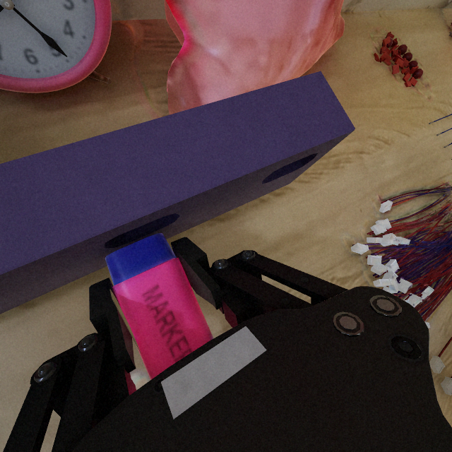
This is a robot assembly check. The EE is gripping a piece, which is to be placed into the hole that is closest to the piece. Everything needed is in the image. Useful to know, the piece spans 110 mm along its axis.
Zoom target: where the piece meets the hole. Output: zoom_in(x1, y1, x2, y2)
zoom_in(30, 170, 230, 370)
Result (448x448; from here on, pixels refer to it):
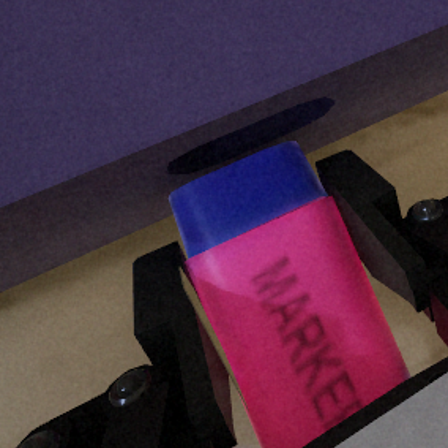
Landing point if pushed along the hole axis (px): (229, 155)

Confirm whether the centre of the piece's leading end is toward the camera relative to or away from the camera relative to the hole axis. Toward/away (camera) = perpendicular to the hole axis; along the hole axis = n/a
Away

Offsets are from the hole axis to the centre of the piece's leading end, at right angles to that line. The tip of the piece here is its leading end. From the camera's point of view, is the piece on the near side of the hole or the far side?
The far side.
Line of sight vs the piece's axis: 80 deg
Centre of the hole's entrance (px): (255, 136)
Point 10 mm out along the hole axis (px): (279, 189)
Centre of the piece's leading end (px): (235, 169)

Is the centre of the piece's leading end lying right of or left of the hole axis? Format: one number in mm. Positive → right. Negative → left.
-5.2

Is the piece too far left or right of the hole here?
left
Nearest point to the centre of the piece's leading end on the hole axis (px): (262, 150)
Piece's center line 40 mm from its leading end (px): (332, 382)
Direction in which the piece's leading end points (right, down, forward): [-0.45, -0.89, 0.10]
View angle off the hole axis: 77 deg
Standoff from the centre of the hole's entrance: 2.8 mm

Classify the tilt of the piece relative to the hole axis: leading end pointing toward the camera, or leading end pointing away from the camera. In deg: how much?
0 deg
